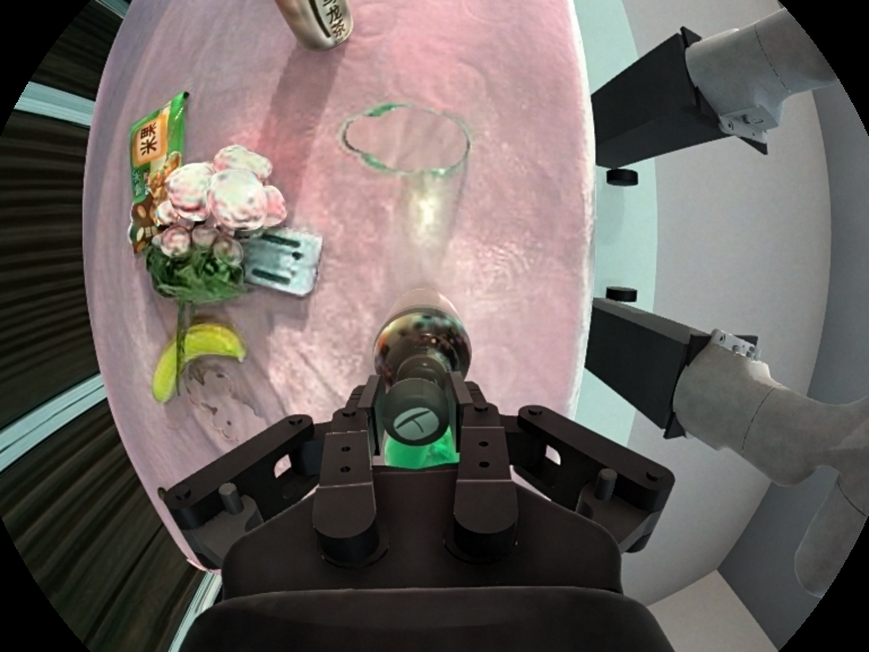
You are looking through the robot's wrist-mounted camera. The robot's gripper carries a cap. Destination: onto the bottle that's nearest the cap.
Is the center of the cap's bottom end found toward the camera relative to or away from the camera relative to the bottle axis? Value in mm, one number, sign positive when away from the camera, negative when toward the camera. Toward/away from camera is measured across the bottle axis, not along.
2.9
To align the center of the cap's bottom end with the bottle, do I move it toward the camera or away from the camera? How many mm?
Toward, 2.9 mm
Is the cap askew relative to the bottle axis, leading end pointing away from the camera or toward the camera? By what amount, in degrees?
Toward, 8.8°
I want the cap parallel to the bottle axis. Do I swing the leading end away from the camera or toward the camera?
Away
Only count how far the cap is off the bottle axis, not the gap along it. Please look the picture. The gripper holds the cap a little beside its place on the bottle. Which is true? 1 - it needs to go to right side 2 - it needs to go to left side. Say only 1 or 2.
1
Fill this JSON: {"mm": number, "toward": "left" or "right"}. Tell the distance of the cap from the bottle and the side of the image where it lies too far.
{"mm": 3.0, "toward": "left"}
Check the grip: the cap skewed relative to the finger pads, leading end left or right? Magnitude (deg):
Left, 0.2°
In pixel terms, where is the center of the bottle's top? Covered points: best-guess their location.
x=421, y=386
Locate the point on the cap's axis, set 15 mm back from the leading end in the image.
x=416, y=423
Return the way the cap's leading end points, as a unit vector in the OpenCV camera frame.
[-0.06, -0.38, 0.92]
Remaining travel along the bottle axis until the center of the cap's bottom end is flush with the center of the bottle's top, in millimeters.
12.8 mm
